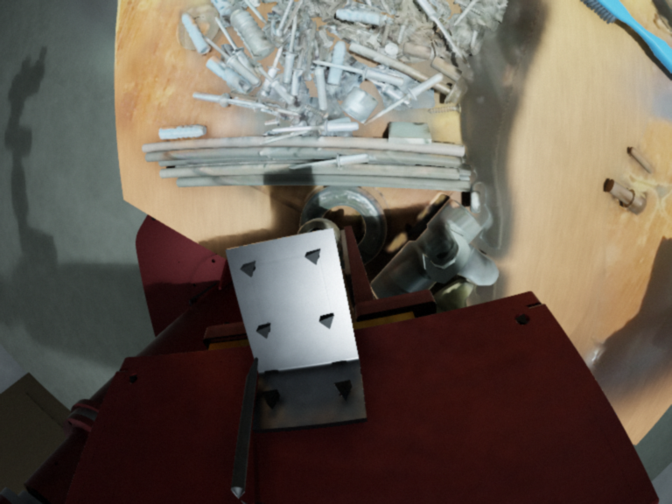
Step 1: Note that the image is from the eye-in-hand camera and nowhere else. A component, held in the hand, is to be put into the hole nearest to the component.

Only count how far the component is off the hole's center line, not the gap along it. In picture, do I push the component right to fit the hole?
Yes
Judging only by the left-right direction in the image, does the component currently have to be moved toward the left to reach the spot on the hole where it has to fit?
No
